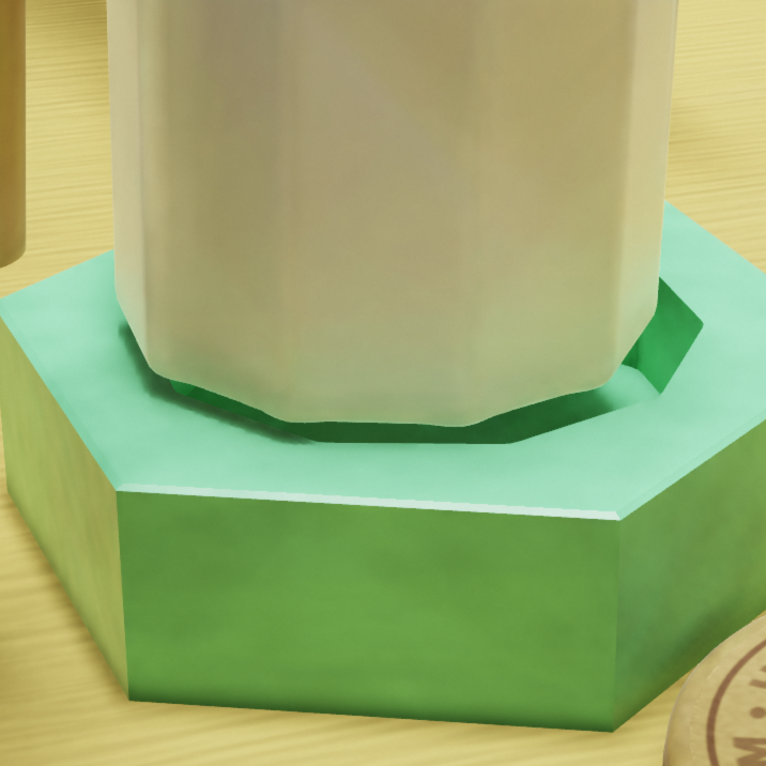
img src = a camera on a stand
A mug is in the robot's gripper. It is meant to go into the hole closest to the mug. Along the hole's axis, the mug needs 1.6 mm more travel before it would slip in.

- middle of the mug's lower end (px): [386, 319]
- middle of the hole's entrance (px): [423, 321]
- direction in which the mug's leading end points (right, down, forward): [-0.03, 0.90, 0.44]
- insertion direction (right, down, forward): [-0.01, 0.90, 0.44]
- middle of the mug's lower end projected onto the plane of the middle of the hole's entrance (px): [386, 329]
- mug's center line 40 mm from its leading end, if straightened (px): [384, 75]
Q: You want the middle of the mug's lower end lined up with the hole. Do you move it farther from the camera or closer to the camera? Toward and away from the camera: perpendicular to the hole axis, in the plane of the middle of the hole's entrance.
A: farther
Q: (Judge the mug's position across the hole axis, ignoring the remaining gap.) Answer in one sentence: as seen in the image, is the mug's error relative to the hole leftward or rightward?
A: Its error is leftward.
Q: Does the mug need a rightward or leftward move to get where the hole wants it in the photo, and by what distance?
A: Rightward, 6 mm
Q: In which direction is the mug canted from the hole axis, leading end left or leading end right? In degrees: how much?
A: left, 1.1°
